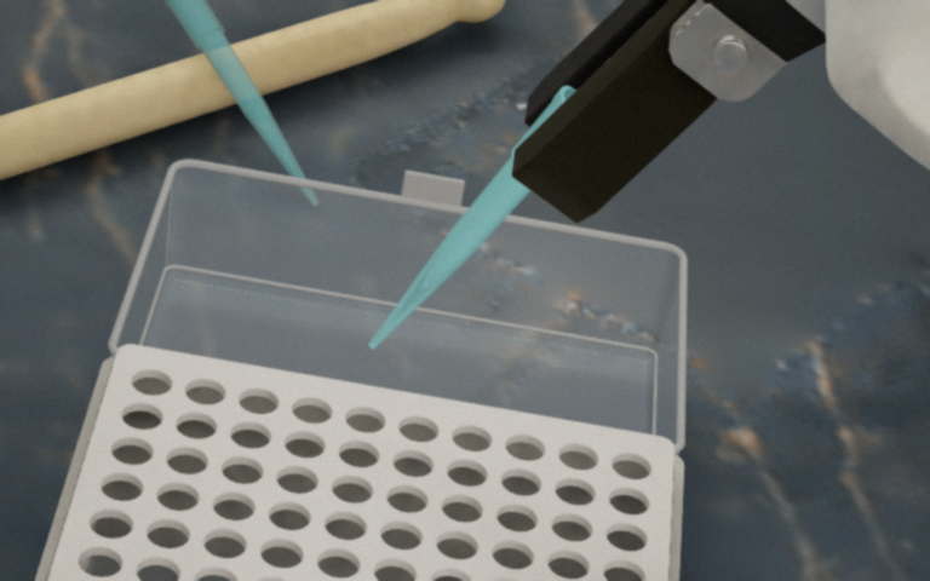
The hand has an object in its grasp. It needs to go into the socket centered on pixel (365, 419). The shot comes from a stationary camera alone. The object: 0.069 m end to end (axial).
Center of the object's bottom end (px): (372, 345)
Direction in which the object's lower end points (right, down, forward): [-0.56, 0.64, 0.52]
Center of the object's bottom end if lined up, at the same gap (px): (374, 365)
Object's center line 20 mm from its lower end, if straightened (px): (385, 263)
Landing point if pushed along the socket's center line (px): (363, 399)

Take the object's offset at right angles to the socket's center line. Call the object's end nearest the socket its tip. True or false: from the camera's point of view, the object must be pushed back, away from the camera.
False

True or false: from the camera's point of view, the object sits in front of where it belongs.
False

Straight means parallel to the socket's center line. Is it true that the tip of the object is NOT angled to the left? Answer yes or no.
no

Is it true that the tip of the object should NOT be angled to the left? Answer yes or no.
yes
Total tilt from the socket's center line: 26 degrees
